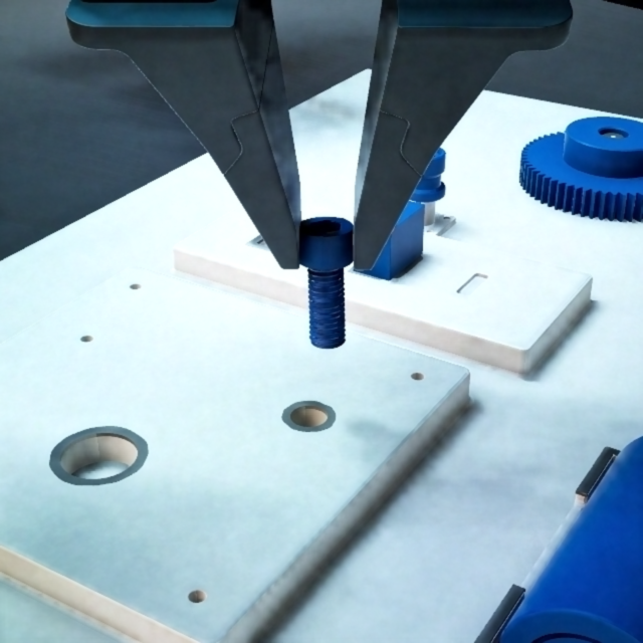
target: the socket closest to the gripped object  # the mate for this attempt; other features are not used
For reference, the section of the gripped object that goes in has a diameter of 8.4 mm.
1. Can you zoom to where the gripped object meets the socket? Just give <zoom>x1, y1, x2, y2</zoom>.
<zoom>170, 170, 500, 500</zoom>
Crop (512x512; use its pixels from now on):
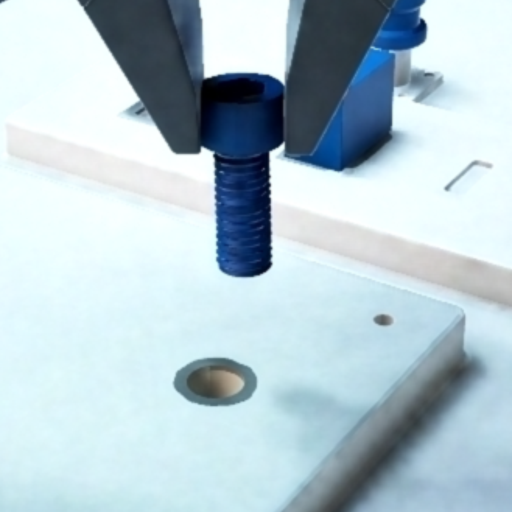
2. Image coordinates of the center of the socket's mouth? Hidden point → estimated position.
[215, 381]
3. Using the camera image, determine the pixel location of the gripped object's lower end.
[244, 265]
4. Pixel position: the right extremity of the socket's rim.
[244, 381]
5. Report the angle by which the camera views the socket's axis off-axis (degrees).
55.2°
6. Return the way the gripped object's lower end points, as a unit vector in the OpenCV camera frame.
[0.02, 0.90, 0.43]
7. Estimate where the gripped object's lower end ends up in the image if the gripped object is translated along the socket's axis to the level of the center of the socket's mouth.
[244, 370]
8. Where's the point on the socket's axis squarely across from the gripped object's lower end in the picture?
[214, 275]
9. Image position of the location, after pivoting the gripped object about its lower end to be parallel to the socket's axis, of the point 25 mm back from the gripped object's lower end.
[244, 112]
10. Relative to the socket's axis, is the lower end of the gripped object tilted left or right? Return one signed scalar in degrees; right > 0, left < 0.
0.9
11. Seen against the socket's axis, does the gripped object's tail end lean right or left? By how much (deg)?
left, 0.9°
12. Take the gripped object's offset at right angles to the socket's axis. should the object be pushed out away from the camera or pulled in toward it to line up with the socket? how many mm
pulled in toward the camera, 3 mm
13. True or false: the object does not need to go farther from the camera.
True
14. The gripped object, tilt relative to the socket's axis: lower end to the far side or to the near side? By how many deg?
near side, 4.5°
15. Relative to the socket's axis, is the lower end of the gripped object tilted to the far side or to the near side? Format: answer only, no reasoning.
near side
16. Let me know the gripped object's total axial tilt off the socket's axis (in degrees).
4.6°
